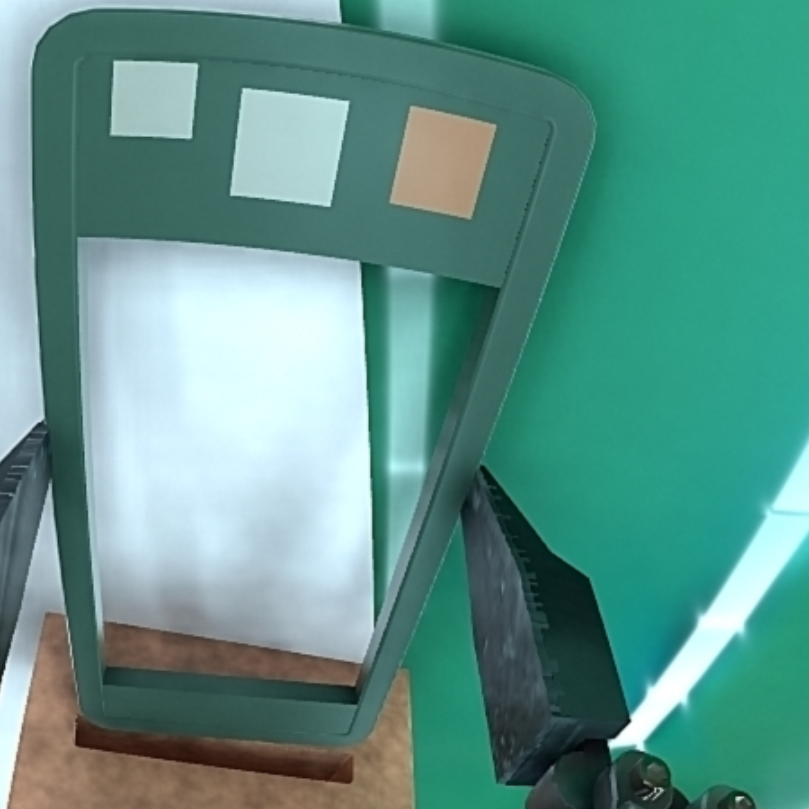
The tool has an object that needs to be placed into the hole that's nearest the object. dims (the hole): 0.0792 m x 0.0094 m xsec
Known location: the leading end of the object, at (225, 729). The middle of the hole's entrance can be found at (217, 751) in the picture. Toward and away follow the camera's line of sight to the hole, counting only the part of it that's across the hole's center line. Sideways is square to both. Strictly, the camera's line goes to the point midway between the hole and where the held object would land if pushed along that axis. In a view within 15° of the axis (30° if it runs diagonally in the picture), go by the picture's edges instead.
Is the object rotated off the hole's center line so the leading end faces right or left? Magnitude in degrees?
Right, 11°

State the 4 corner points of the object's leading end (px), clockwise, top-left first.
(99, 708), (350, 727), (352, 749), (95, 730)

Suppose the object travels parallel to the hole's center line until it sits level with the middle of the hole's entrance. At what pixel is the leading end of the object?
(220, 739)

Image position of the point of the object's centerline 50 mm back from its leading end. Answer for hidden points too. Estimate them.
(241, 604)

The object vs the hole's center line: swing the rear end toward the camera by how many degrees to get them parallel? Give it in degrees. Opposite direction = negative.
+5

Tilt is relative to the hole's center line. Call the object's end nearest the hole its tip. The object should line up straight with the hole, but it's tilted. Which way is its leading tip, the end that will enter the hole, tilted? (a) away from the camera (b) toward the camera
b

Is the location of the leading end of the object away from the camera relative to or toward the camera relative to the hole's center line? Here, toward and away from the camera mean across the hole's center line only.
Away

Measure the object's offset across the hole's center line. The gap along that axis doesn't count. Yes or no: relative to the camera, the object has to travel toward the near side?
Yes

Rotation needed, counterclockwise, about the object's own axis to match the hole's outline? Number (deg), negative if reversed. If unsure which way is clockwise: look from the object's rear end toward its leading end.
0

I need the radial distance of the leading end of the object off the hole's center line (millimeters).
3.8 mm
